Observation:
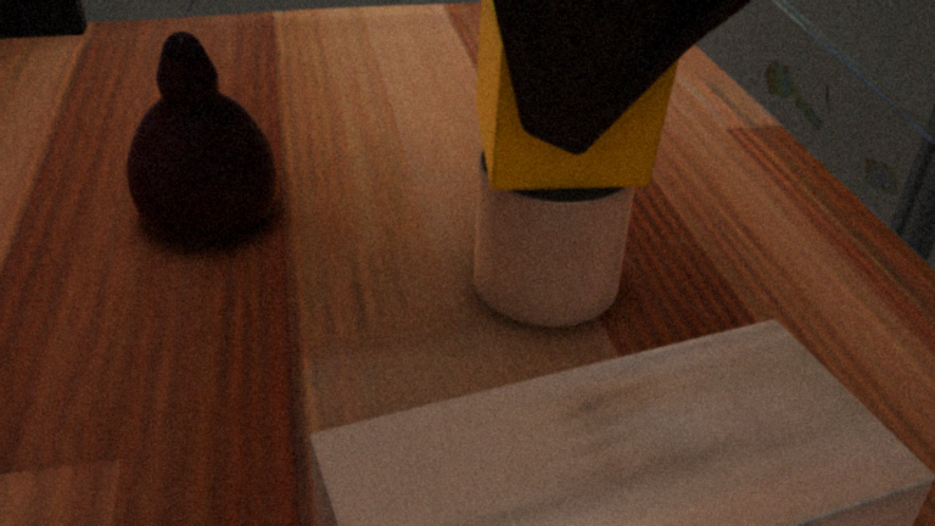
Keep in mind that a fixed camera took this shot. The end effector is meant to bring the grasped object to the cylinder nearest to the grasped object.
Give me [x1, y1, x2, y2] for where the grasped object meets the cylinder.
[350, 40, 680, 370]
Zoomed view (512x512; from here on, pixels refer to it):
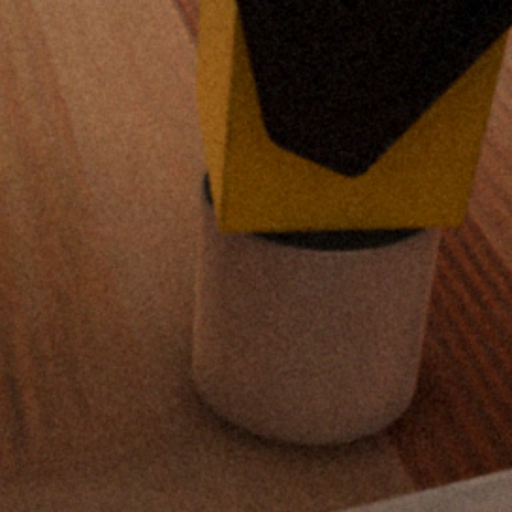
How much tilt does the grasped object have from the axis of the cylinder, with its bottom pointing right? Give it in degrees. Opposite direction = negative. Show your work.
Bottom at (322,160)
10 mm back along its center line: (331,92)
If it were straight, that would be at (329,86)
The difference has a component of 2.9 px right
At about 8.34 px/mm, that's 2.9 / 8.34 = 0.3 mm
Its tail end leans asin(0.3 / 10) = 2° that way, so its bottom points left
So: -2
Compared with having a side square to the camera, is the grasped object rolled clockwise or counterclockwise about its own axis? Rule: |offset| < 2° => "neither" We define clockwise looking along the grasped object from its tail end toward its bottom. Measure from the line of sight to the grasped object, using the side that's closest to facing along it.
Counterclockwise
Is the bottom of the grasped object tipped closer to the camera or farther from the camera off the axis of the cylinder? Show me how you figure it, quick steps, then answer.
If it were straight, the grasped object would be seen about 62° from end-on
It's seen about 54° from end-on
Its tail end leans 62 - 54 = 8° closer to the camera, so its bottom points farther from the camera
So: Farther
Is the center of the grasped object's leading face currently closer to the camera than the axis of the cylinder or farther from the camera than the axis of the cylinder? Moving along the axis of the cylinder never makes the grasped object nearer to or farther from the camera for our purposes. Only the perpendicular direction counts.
Farther
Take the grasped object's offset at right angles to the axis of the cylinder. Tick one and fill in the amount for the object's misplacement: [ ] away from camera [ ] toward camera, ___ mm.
Away from camera, 2.3 mm
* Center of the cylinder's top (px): (322,187)
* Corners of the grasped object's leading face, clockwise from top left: (194,96), (413,92), (464,230), (218,237)
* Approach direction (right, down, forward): [-0.03, 0.81, 0.59]
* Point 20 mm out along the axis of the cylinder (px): (337,35)
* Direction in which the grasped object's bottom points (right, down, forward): [-0.04, 0.71, 0.70]
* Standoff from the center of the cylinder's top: 2.6 mm
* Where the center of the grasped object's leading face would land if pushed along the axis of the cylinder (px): (320,178)
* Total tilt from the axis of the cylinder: 9°
